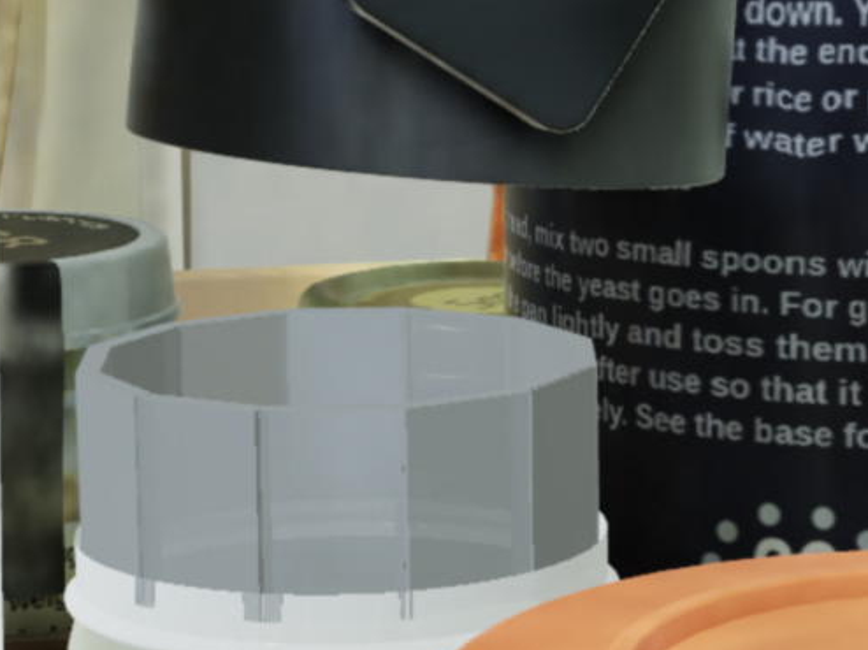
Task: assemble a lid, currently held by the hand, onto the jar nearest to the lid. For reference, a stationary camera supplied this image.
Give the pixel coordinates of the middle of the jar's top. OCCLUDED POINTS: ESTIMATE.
(337, 352)
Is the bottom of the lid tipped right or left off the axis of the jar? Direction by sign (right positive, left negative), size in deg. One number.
-5
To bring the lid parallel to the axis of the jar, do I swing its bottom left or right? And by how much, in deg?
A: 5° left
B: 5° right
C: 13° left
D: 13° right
B
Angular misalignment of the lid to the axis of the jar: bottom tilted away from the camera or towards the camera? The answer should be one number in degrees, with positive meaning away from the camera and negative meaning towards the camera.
-2
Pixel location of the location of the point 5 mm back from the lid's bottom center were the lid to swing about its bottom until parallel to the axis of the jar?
(423, 93)
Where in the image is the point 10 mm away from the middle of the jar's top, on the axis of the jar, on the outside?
(335, 234)
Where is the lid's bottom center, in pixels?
(424, 153)
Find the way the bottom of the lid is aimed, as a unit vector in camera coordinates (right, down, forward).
[-0.09, 0.99, 0.13]
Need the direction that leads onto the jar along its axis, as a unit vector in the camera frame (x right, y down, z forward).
[0.01, 0.99, 0.16]
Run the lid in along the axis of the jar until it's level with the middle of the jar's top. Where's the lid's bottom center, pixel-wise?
(426, 345)
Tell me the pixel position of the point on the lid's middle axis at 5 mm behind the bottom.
(429, 93)
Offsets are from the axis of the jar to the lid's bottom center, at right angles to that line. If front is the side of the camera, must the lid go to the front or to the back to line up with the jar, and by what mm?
To the front, 2.6 mm.
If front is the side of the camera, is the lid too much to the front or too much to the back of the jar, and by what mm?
Too much to the back, 2.6 mm.
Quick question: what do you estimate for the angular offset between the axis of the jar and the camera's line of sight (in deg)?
79°
